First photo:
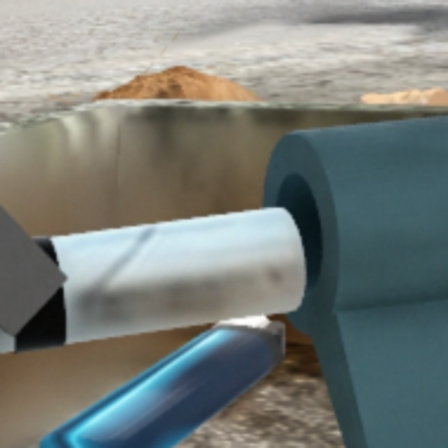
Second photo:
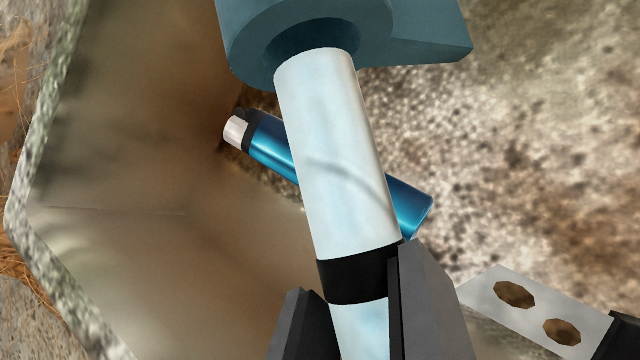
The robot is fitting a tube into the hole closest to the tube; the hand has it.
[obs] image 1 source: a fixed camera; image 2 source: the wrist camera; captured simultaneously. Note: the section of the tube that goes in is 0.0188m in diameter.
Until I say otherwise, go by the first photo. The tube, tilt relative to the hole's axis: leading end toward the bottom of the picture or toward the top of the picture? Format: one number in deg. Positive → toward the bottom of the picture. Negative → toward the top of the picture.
-2
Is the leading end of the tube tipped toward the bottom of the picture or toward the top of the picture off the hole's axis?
up
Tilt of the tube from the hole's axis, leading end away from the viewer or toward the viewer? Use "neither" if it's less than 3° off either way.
neither
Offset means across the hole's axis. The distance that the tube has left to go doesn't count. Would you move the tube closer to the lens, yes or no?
Yes
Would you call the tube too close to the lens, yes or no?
No
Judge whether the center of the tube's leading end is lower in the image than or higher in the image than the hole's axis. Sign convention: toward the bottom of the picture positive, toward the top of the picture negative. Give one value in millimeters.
4.1
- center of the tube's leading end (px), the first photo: (286, 259)
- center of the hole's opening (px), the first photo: (297, 234)
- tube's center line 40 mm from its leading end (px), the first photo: (67, 290)
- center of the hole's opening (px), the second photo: (312, 52)
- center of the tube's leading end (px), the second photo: (312, 70)
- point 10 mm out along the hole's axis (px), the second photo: (323, 94)
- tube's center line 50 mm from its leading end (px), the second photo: (369, 283)
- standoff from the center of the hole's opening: 0.9 mm
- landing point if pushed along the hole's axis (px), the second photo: (311, 66)
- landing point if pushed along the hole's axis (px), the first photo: (291, 258)
